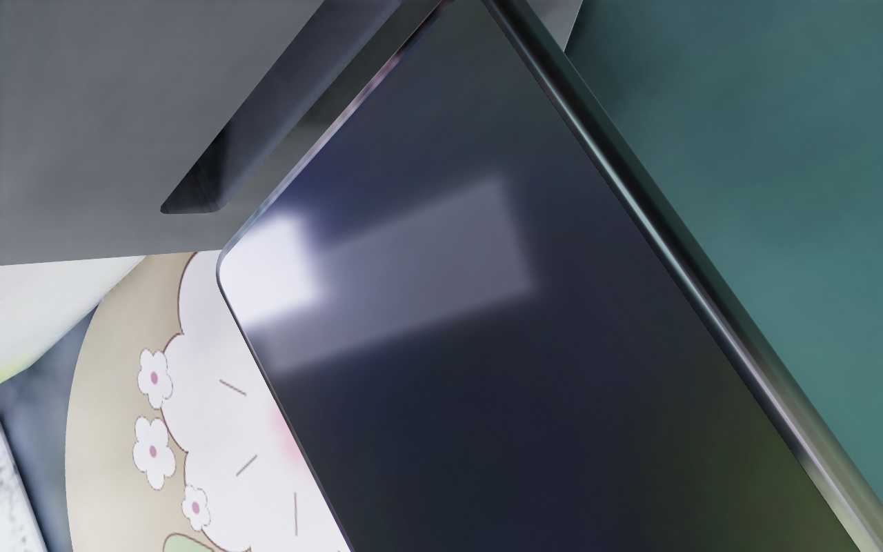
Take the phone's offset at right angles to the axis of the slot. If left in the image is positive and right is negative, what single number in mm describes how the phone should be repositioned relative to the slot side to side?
+2.5 mm
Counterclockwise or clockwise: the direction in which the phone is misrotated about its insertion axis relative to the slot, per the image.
clockwise
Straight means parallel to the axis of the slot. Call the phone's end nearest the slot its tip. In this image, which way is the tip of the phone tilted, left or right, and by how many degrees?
Left, 2.6 degrees
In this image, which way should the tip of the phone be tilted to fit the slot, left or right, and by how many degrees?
Right, 2.6 degrees
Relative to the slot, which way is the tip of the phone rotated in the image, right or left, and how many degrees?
Left, 2.6 degrees
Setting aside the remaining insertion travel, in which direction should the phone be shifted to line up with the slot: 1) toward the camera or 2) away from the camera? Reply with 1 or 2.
2
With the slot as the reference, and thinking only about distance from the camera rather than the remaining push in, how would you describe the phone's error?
Closer to the camera than the target
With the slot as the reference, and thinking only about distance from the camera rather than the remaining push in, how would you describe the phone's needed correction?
Further from the camera
